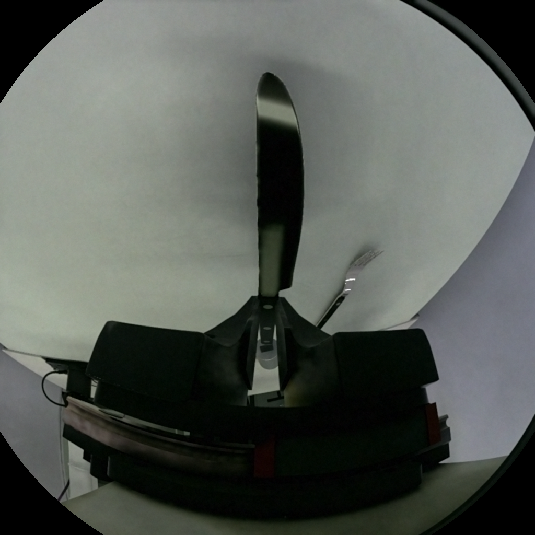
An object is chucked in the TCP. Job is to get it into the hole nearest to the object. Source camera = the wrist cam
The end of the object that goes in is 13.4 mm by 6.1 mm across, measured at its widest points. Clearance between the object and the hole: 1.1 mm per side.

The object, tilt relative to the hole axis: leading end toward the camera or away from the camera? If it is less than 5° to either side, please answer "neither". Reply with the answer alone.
Away
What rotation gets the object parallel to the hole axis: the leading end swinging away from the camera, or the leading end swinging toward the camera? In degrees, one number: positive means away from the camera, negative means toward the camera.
-8
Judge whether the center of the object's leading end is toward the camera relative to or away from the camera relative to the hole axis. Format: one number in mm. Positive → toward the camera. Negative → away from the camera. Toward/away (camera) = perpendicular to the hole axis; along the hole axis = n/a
-6.1
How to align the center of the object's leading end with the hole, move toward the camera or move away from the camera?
Toward
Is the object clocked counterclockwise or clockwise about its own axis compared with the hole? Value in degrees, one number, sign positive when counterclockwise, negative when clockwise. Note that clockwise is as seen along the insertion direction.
-14
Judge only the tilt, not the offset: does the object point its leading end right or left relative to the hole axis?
Left
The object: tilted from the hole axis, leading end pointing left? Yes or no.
Yes
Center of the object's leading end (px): (266, 342)
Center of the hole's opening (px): (266, 348)
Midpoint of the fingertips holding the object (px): (268, 294)
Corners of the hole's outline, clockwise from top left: (259, 346), (272, 343), (274, 349), (260, 353)
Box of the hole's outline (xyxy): [259, 343, 274, 353]
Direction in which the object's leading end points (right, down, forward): [-0.02, 0.56, 0.83]
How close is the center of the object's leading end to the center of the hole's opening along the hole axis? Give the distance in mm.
Hard to tell from this far: probably 0 to 8 mm. A closer look would settle it.
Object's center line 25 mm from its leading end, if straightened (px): (264, 333)
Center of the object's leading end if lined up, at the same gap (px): (266, 347)
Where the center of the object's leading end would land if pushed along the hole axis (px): (266, 342)
